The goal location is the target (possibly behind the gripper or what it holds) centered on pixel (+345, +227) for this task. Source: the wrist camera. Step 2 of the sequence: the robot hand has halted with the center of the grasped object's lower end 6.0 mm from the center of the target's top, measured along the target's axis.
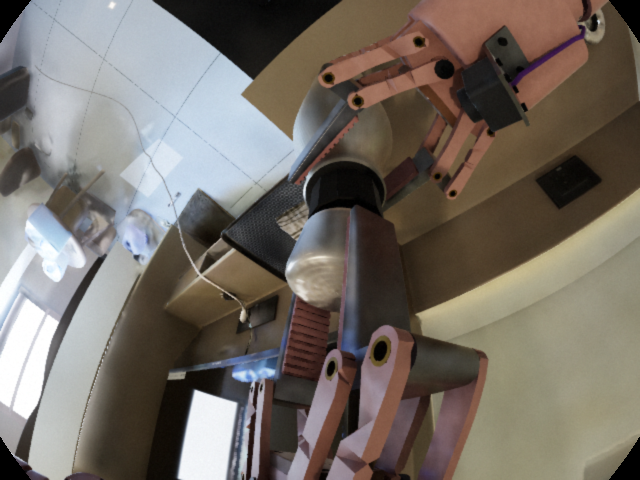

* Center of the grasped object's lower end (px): [344, 241]
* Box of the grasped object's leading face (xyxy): [302, 206, 388, 269]
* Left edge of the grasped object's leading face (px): [302, 238]
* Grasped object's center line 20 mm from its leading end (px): [338, 272]
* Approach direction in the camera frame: [0.06, -0.71, 0.70]
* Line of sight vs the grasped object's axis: 46°
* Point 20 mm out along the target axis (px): [346, 256]
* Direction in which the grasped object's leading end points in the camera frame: [0.20, -0.70, 0.68]
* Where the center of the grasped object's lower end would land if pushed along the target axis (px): [344, 233]
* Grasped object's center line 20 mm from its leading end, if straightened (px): [345, 272]
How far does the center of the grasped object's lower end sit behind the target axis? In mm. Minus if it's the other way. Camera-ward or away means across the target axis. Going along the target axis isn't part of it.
4
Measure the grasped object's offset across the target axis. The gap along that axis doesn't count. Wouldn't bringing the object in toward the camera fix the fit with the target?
Yes
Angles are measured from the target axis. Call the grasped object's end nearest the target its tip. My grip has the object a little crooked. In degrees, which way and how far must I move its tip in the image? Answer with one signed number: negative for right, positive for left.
9°
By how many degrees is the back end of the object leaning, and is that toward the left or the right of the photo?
9°, toward the left.
